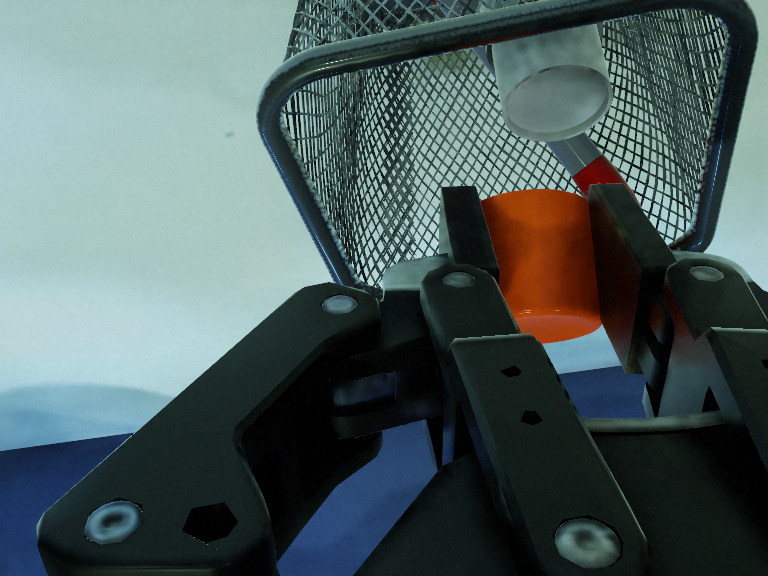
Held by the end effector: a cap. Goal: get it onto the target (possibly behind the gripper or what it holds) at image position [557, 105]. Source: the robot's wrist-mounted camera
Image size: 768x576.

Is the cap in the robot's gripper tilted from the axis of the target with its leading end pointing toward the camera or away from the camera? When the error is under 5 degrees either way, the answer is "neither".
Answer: toward
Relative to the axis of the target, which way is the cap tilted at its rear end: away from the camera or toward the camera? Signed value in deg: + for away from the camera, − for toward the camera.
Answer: +13
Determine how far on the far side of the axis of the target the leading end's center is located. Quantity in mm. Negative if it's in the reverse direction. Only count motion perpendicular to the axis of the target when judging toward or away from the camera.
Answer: +6.5
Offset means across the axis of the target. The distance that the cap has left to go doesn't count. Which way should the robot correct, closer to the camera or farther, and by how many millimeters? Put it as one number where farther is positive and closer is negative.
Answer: -6.5 mm
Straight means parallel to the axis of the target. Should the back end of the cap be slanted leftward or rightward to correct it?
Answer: It should be slanted rightward.
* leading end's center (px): (525, 214)
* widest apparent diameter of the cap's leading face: 131 px
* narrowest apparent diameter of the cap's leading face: 48 px
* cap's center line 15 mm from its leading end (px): (531, 282)
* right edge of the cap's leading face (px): (591, 206)
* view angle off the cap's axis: 68 degrees
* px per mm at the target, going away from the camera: 3.1
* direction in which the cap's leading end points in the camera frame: [-0.03, -0.95, 0.30]
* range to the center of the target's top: 18.5 cm
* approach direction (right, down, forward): [-0.05, -0.86, 0.52]
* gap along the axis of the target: 21.9 mm
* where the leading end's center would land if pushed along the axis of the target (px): (512, 135)
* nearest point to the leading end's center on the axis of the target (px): (574, 186)
